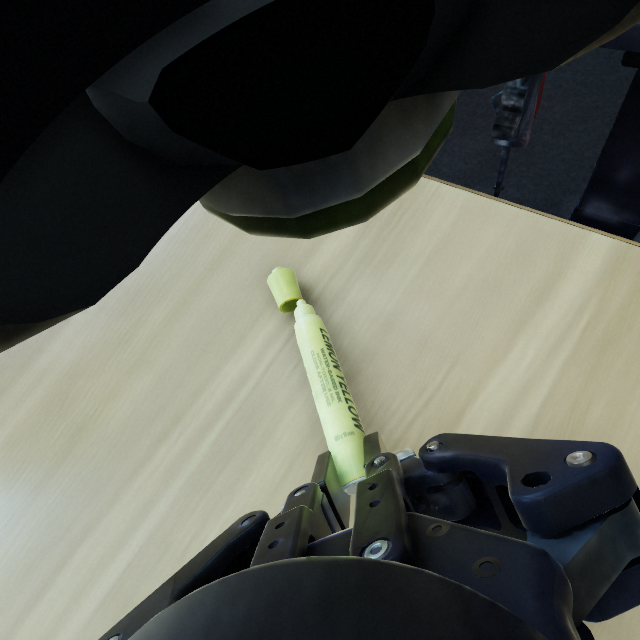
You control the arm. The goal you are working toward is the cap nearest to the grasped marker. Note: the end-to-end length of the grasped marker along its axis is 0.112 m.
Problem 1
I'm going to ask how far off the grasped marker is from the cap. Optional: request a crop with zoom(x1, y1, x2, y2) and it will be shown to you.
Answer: zoom(250, 270, 350, 370)
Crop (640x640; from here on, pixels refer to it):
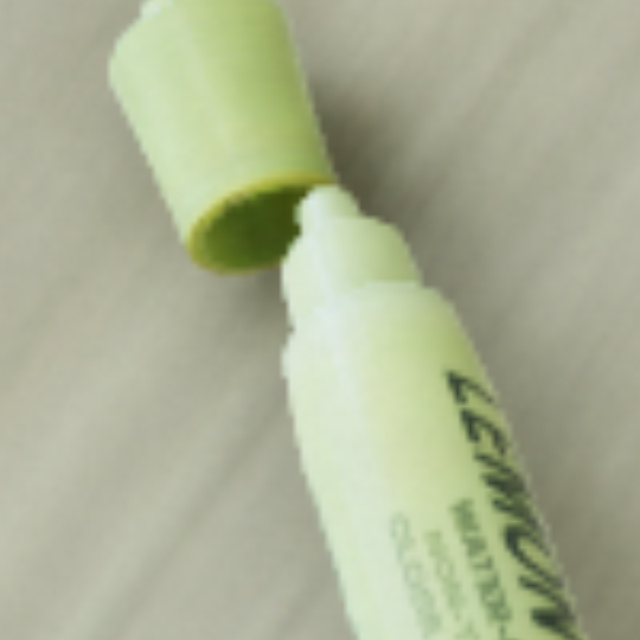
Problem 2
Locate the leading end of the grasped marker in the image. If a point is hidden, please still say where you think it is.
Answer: (320, 191)
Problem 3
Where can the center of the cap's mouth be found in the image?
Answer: (266, 227)
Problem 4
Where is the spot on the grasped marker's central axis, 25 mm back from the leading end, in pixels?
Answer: (387, 392)
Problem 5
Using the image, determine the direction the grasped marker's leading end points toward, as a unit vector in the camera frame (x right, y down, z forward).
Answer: [-0.27, -0.74, 0.62]
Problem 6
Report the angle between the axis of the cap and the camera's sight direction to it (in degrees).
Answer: 59
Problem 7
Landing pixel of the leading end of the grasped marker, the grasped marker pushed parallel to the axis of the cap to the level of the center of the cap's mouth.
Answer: (315, 179)
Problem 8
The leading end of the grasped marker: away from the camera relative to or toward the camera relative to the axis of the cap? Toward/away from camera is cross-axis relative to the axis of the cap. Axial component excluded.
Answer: toward
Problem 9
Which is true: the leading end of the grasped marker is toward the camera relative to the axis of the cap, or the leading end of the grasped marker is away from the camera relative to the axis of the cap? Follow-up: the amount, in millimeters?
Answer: 5.0 mm toward
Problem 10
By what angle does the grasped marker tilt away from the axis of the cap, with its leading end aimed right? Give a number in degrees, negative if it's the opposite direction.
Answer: 2
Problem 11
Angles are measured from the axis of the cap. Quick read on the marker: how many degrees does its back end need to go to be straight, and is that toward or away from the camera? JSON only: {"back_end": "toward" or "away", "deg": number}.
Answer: {"back_end": "away", "deg": 11}
